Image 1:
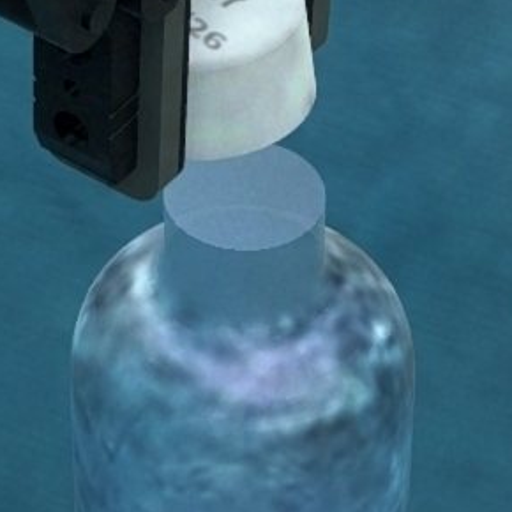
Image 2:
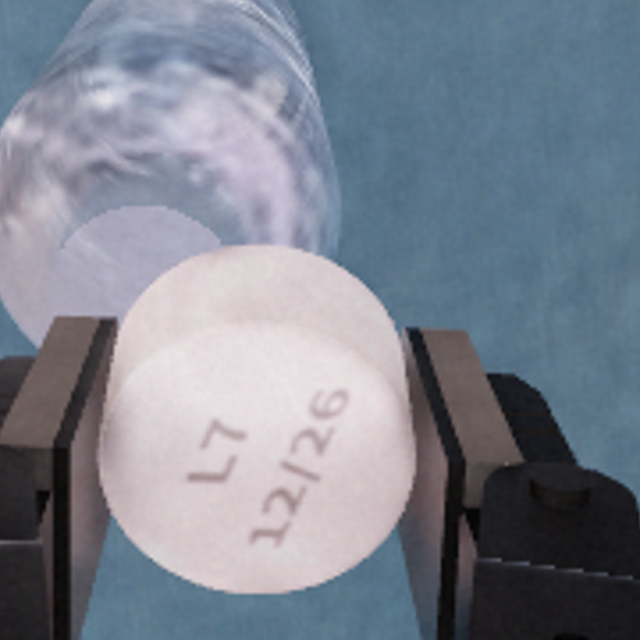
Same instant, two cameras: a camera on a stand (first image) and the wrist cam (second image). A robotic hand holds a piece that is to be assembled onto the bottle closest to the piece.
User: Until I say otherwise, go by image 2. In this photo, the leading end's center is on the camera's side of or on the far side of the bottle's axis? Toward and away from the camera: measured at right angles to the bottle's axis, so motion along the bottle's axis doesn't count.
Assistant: camera's side

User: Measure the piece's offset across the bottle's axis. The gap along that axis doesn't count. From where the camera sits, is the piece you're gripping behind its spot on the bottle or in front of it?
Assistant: In front

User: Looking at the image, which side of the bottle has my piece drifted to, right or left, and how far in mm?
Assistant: Right, 14 mm

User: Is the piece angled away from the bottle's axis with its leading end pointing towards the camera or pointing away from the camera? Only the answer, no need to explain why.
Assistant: towards

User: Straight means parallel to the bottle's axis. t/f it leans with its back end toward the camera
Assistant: false
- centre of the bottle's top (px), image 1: (244,194)
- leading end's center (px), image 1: (210,98)
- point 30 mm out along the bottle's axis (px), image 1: (248,51)
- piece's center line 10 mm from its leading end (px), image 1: (204,44)
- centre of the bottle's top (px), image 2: (144,299)
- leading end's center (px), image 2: (257,375)
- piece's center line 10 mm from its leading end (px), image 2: (257,425)
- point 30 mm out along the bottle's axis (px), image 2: (128,389)
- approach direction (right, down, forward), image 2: [0.01, -0.23, 0.97]
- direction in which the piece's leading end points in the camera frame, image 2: [0.03, -0.36, 0.93]
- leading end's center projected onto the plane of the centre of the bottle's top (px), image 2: (253,280)
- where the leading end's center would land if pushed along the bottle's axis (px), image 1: (207,252)

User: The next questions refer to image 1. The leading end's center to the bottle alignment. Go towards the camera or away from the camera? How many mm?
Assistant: 14 mm away

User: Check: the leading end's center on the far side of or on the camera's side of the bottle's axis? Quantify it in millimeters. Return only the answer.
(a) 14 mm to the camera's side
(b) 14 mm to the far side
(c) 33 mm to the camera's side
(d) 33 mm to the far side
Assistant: a
